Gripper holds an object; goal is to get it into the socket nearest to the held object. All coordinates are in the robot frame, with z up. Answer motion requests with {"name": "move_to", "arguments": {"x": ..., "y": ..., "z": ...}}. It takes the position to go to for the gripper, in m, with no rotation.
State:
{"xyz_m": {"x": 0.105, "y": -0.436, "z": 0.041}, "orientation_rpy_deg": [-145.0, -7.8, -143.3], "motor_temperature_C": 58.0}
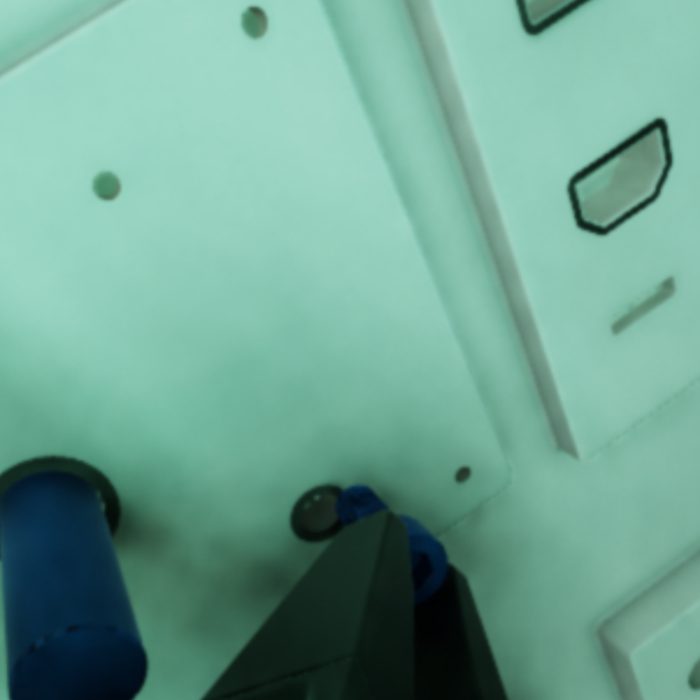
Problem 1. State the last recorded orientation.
[-145.0, -7.8, -143.3]

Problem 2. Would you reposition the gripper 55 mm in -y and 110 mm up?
{"name": "move_to", "arguments": {"x": 0.105, "y": -0.491, "z": 0.151}}
